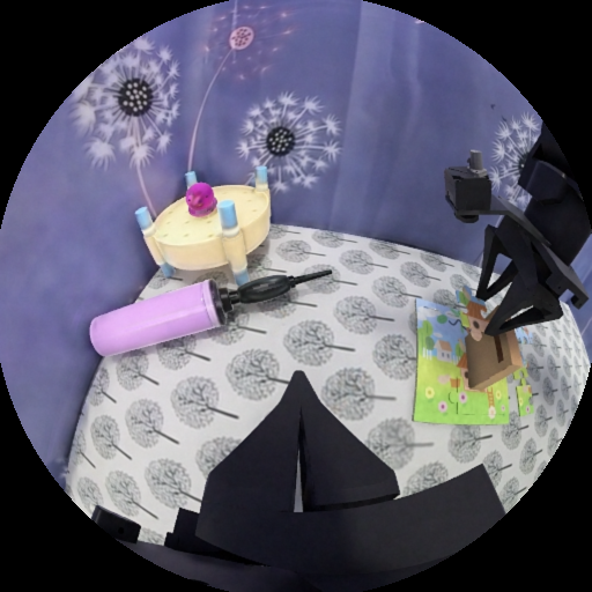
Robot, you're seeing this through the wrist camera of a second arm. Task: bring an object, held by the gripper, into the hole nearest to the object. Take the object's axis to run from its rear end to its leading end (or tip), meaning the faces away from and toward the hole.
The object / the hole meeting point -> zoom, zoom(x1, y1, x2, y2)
zoom(400, 270, 540, 410)
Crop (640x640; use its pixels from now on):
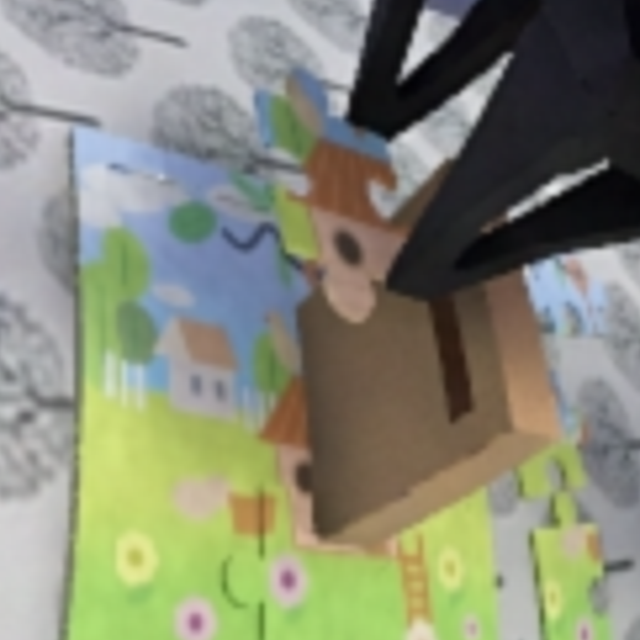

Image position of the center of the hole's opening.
(444, 317)

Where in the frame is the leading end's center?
(402, 209)

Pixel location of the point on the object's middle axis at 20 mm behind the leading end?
(343, 188)

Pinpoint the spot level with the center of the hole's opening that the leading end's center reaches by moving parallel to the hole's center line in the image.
(430, 219)

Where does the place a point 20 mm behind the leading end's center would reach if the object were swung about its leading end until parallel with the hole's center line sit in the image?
(343, 189)

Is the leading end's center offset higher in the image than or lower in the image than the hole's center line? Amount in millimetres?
Higher, 19.4 mm

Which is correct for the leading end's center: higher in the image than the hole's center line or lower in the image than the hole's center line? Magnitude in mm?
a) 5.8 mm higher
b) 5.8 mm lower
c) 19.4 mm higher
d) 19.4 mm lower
c

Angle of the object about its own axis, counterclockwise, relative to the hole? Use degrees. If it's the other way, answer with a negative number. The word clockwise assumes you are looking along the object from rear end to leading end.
-1

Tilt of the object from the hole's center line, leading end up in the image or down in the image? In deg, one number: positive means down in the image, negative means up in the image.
1

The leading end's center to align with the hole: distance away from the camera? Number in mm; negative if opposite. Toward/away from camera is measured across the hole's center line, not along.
-14.5

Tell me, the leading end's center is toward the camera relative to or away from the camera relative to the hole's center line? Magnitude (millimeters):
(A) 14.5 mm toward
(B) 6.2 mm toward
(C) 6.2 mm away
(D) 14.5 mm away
D
